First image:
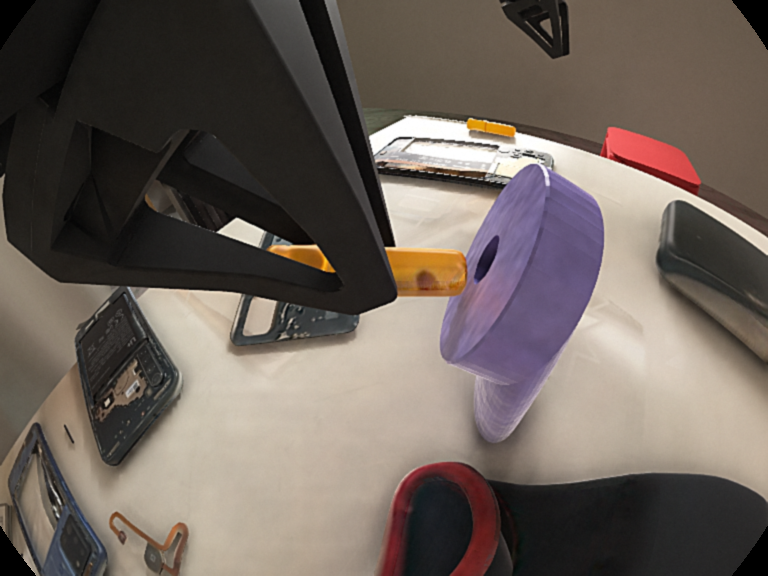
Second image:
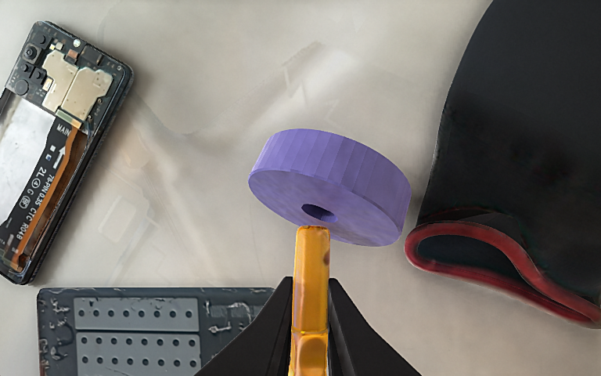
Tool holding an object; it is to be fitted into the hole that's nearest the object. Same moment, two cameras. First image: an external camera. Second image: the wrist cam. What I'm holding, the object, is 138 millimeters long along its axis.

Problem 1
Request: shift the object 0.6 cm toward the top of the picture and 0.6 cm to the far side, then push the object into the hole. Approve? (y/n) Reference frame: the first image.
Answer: No. That move goes the wrong way. Swing the object's tail end 23 deg toward the top of the picture and 5 deg to the far side, pivoting on its leading end. Shift the object 0.6 cm toward the top of the picture and 0.6 cm to the near side. Then guide it straight in.
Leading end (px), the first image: (464, 273)
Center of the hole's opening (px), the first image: (486, 259)
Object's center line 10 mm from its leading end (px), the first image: (427, 272)
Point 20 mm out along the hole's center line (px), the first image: (414, 225)
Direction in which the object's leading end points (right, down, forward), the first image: [1.00, 0.01, -0.01]
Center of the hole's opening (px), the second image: (319, 213)
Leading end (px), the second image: (313, 225)
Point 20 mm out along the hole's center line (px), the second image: (297, 268)
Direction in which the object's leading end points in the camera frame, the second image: [0.05, -0.99, 0.16]
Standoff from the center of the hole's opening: 0.2 cm
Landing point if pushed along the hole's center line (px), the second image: (315, 219)
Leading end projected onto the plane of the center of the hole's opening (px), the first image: (471, 276)

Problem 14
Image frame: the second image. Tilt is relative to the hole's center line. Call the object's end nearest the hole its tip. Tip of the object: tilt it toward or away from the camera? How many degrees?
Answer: Away, 14°

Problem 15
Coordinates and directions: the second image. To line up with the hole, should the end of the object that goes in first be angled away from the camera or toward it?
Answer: away

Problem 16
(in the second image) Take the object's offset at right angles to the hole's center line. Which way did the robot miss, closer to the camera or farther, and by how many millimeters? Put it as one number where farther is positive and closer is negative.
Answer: +8 mm

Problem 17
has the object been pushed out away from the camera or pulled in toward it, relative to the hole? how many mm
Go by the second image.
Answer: pushed out away from the camera, 8 mm
